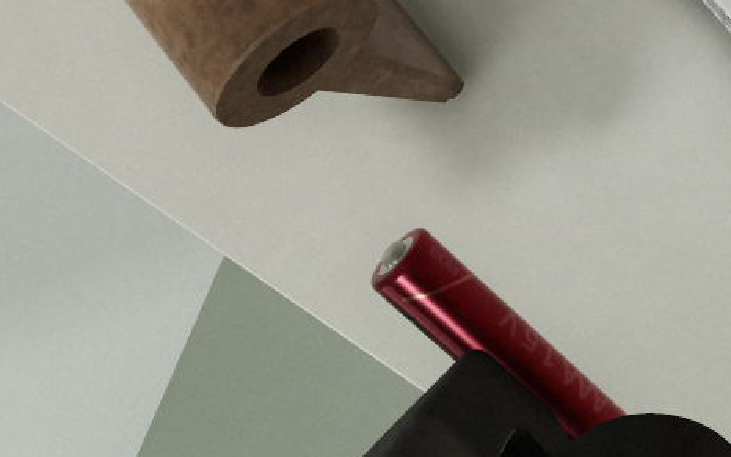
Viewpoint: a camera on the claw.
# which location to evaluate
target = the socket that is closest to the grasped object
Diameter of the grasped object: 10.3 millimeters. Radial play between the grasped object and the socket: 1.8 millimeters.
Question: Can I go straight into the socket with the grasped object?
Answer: No. Swing the grasped object's back end 9° to the left and 27° toward the viewer, pivoting on its leading end. Shift the grasped object 5.9 mm to the right and 6.1 mm away from the viewer. Then push it straight in.
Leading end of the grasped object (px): (389, 249)
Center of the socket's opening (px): (299, 62)
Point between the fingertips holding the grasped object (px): (503, 397)
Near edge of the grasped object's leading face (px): (397, 256)
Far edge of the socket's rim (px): (309, 77)
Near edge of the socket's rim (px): (287, 46)
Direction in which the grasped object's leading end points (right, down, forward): [-0.70, -0.65, -0.28]
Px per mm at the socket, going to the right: 7.4
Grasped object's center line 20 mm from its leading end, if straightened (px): (487, 375)
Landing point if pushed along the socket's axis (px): (253, 76)
